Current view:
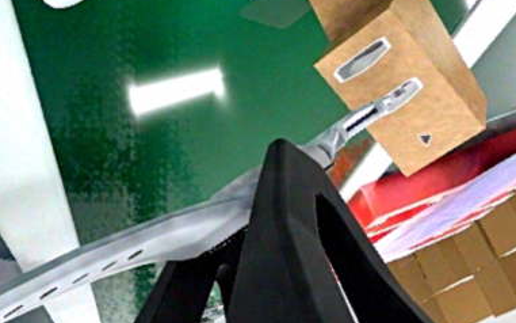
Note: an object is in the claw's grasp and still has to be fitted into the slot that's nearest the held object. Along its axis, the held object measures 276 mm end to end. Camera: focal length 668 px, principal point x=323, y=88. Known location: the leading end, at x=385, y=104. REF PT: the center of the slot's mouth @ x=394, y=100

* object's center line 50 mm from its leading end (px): x=349, y=125
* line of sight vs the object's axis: 15.8°
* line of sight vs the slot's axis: 24.0°
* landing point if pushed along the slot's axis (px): x=388, y=94
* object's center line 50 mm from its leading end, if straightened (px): x=361, y=162
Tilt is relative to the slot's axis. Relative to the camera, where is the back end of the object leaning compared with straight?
Toward the camera
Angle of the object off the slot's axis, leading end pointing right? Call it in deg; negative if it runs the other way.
9.4
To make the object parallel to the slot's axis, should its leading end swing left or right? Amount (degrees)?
left, 9.4°
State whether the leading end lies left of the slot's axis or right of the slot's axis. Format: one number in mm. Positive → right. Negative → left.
-2.9
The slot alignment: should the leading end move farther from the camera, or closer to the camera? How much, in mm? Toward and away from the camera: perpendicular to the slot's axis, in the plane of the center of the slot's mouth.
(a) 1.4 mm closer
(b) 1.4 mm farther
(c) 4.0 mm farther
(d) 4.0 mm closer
b
